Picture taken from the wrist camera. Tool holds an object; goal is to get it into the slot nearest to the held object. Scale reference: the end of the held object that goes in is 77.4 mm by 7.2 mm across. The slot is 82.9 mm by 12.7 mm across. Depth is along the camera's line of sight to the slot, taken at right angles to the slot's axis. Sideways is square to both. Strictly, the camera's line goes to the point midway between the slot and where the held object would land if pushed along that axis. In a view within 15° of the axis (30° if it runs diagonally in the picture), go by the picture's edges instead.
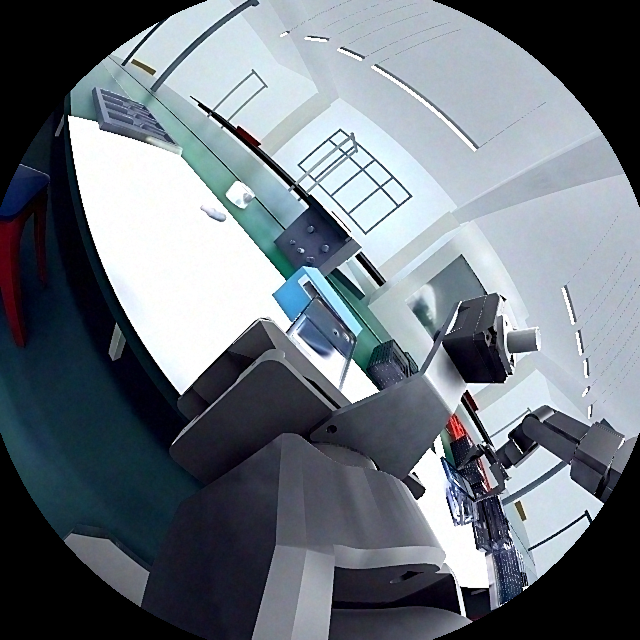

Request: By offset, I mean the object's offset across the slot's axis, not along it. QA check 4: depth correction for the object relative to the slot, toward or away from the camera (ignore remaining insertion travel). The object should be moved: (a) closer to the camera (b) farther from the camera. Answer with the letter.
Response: b
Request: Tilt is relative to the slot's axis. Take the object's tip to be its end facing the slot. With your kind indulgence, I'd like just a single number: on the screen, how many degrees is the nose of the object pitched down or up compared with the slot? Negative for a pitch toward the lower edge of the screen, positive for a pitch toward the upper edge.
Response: +16.5°
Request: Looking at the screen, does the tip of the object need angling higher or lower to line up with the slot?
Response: Lower
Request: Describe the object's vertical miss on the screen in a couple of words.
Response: Too far down
